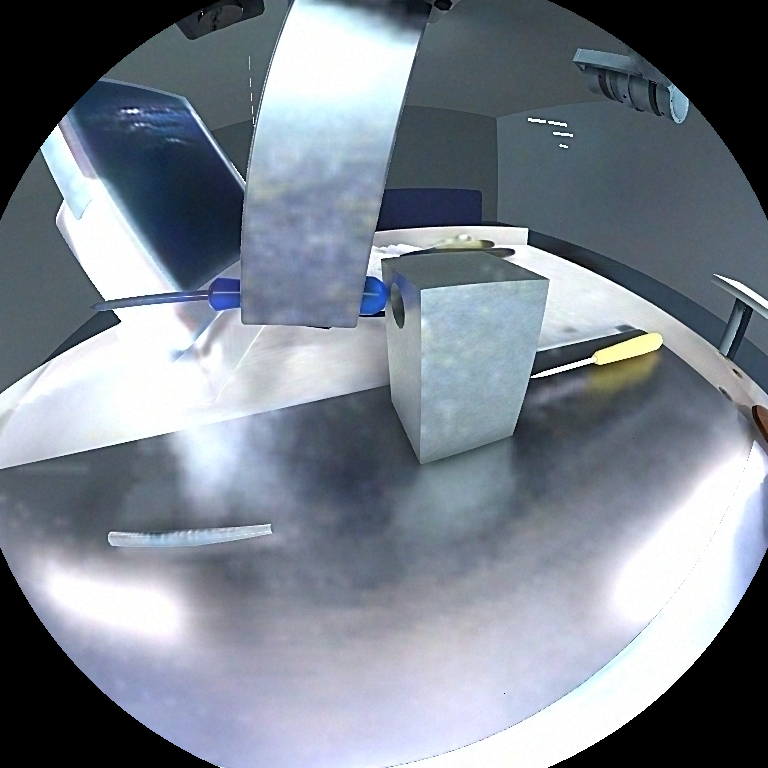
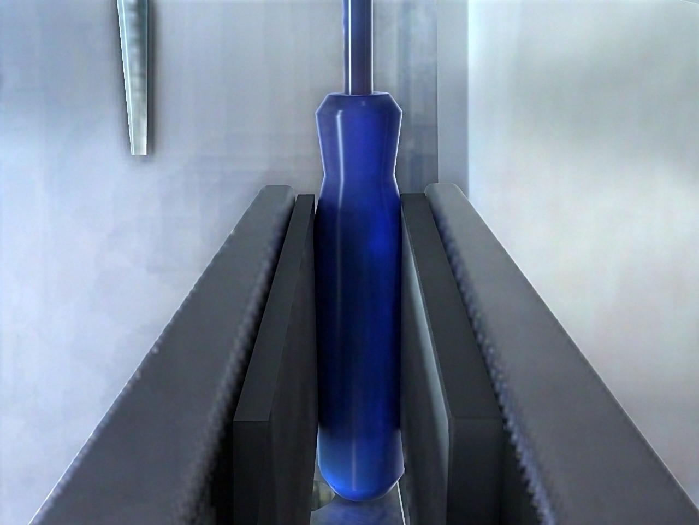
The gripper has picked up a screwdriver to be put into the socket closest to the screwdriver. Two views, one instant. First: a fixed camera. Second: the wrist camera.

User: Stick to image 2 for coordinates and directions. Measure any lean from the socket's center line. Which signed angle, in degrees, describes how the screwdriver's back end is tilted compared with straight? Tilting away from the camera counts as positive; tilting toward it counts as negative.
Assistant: -13°
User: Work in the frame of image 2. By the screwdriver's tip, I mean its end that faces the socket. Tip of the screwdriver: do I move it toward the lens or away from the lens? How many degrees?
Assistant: Toward the lens, 13°
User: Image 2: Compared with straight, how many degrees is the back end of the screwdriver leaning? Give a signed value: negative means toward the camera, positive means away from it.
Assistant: -13°
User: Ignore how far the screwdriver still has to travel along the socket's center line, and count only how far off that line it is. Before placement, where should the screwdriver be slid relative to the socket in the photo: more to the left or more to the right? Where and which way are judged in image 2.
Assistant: It should be slid more to the left.
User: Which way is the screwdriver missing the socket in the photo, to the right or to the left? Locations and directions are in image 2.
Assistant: It's missing it to the right.
